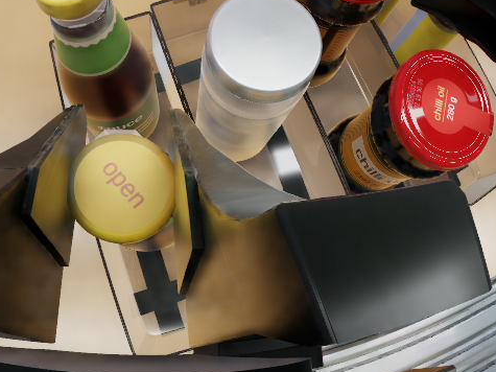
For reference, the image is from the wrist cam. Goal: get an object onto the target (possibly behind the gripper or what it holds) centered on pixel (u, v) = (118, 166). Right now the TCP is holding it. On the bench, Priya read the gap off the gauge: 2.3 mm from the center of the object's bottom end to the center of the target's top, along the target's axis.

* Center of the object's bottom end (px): (123, 192)
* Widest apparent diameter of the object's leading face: 105 px
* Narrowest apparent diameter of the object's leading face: 101 px
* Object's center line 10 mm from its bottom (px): (121, 187)
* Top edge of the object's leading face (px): (124, 142)
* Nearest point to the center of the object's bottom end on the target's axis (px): (117, 165)
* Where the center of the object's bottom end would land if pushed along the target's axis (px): (124, 193)
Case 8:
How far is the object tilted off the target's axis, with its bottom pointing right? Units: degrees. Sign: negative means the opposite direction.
-5
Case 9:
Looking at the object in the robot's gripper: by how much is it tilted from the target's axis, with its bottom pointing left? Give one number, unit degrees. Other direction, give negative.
5
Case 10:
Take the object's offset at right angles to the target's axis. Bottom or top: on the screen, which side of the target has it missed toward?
bottom
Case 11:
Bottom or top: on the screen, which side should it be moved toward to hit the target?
top
